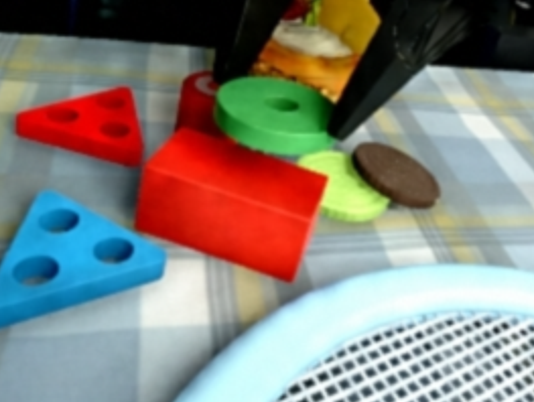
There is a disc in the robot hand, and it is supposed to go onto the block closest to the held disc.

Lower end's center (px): [276, 123]
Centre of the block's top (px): [241, 169]
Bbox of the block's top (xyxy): [141, 124, 331, 221]
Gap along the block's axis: 18.3 mm
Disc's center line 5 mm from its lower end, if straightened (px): [279, 111]
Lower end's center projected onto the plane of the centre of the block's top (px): [266, 166]

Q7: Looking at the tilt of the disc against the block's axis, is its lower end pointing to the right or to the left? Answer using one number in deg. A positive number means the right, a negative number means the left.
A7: 1

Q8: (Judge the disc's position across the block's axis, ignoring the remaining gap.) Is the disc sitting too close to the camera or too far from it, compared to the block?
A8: Too far
